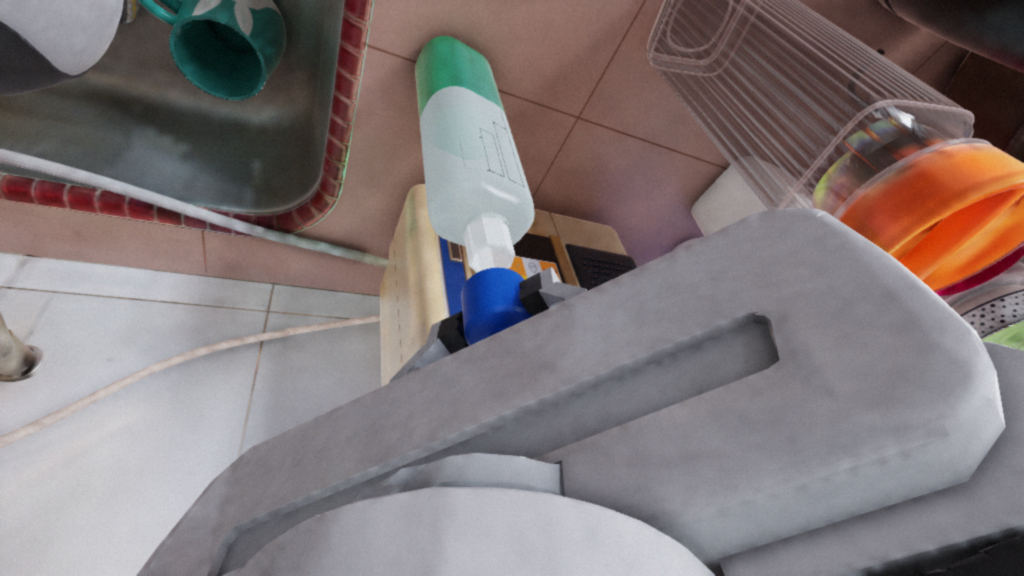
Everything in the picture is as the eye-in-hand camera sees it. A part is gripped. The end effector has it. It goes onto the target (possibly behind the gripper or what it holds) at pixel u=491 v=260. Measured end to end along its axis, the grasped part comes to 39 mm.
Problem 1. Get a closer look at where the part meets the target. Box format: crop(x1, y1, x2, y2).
crop(400, 140, 600, 340)
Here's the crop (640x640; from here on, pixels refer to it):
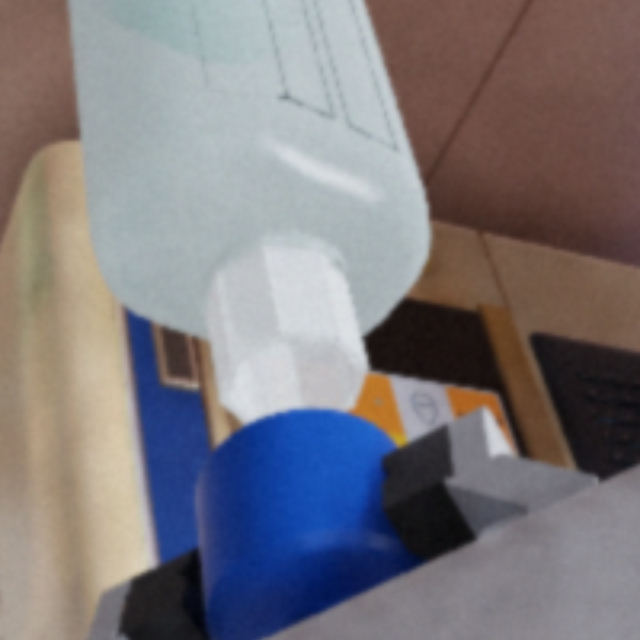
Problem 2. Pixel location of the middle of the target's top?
[294, 384]
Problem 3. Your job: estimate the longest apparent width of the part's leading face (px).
214
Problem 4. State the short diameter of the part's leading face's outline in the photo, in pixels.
157
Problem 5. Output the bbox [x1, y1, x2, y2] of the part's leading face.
[195, 405, 408, 564]
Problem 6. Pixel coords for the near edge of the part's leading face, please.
[286, 407]
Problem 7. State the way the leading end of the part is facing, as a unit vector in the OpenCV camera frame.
[-0.14, -0.66, 0.74]
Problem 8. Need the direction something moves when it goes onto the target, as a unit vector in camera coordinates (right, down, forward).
[-0.18, -0.77, 0.61]
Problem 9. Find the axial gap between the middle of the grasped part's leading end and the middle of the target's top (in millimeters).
30.2
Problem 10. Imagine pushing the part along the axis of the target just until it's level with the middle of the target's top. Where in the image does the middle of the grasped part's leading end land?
[271, 330]
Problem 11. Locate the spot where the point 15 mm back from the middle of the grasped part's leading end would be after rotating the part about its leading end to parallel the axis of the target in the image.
[320, 578]
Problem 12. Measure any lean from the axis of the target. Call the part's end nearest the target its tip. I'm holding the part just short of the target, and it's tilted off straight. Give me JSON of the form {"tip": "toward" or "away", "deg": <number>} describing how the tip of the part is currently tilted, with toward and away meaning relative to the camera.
{"tip": "away", "deg": 9.7}
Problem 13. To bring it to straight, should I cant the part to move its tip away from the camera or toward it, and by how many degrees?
Tip toward the camera, 9.7°
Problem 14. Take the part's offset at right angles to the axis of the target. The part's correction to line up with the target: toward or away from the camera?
Away
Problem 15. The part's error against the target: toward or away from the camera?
Toward
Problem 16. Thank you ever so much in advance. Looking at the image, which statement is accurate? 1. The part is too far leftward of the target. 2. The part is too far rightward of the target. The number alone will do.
1
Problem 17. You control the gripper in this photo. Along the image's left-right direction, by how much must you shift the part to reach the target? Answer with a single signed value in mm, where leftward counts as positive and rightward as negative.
-1.7 mm
